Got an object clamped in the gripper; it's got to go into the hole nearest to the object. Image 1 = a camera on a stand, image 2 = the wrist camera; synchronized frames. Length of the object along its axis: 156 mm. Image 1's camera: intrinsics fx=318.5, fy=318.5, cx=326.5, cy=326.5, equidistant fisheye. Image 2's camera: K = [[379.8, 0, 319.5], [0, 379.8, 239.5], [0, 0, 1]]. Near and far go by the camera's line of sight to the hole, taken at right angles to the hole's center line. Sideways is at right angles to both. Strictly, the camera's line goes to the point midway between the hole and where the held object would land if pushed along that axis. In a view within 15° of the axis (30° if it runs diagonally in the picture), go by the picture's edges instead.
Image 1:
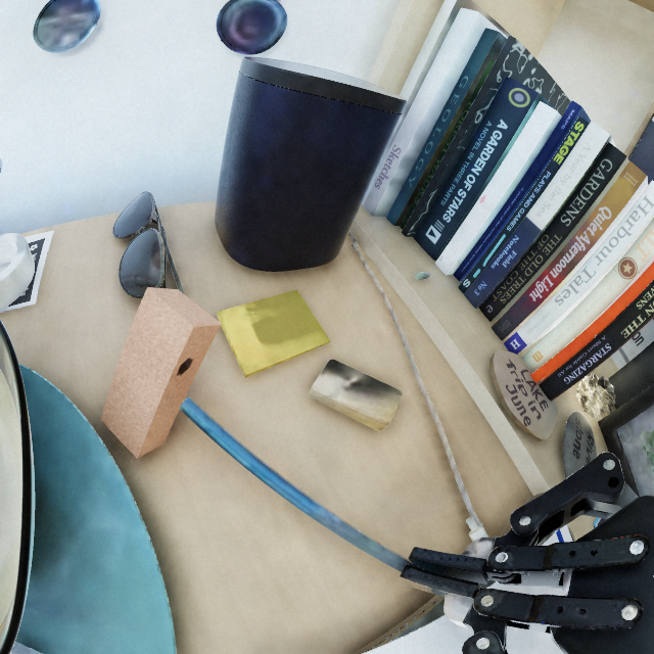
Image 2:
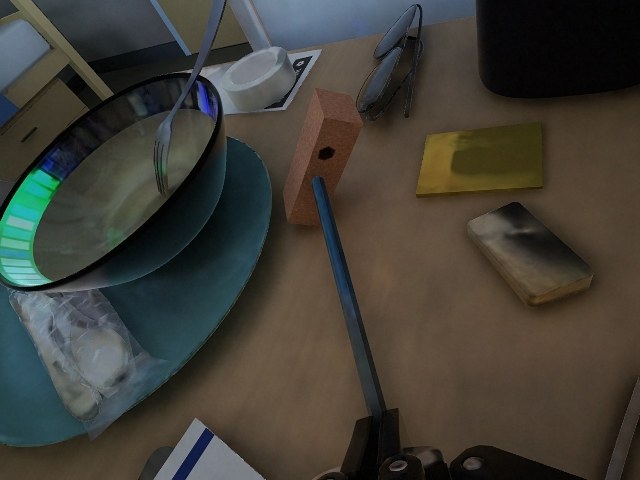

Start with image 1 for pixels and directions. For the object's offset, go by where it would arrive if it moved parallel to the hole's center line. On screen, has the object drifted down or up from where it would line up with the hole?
Down
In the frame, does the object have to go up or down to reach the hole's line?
It has to go up in the frame.
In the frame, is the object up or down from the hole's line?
It's down from the line in the frame.
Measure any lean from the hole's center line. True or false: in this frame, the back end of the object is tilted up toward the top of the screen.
False
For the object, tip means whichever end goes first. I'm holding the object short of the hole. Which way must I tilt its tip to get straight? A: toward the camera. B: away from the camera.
B
